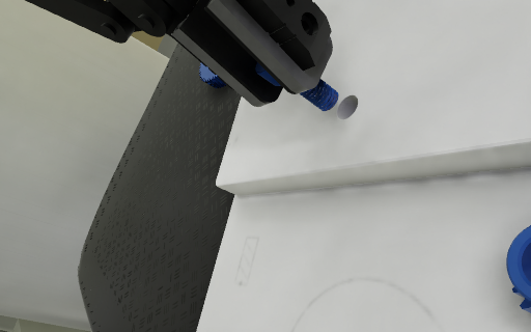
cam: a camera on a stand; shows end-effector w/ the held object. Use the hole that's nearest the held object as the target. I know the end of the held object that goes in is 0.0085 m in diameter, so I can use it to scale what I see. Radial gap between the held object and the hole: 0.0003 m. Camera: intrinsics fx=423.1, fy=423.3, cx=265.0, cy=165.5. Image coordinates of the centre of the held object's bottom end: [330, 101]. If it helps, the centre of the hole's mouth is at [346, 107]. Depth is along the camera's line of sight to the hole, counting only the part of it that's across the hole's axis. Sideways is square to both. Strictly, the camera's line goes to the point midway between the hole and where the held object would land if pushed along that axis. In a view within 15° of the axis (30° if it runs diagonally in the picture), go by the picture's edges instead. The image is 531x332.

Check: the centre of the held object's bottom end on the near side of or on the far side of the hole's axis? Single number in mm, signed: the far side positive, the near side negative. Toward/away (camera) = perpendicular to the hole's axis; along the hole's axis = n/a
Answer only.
4.0
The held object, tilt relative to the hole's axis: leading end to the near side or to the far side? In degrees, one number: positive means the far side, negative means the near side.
-3
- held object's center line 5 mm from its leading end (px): [319, 94]
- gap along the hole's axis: 4.3 mm
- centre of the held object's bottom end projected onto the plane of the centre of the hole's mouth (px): [338, 107]
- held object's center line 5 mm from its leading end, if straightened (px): [319, 94]
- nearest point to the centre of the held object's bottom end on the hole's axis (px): [338, 101]
